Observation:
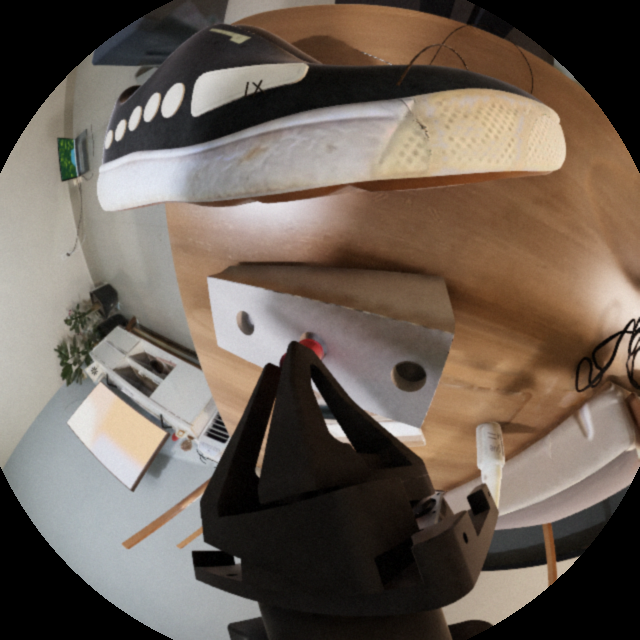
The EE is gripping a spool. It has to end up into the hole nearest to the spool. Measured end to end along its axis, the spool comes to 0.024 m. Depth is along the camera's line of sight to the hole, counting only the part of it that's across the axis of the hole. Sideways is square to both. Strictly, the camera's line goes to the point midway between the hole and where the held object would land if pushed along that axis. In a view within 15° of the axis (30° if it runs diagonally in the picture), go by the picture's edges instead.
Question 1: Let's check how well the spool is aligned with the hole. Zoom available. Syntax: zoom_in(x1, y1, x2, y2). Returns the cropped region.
zoom_in(260, 320, 360, 420)
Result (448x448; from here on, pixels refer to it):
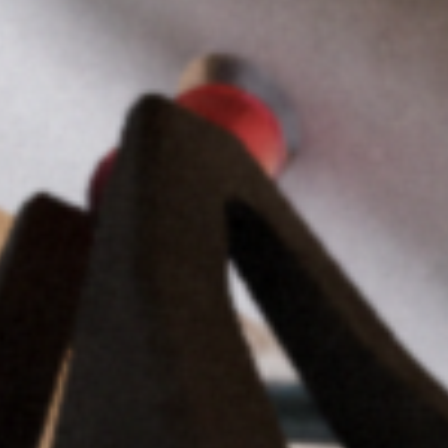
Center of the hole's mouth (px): (235, 119)
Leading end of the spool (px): (221, 146)
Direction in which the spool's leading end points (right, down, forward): [0.27, -0.20, 0.94]
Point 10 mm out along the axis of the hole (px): (194, 153)
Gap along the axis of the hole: 5.1 mm
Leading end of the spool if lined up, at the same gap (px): (215, 136)
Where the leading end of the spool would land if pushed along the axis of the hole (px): (241, 129)
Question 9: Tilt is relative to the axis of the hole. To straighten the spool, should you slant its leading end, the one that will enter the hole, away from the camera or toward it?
toward
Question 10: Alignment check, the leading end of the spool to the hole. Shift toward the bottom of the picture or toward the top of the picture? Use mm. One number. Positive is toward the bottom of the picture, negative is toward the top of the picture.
-1.5
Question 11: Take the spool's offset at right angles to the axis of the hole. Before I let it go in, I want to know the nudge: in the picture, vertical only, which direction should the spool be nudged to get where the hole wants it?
Up
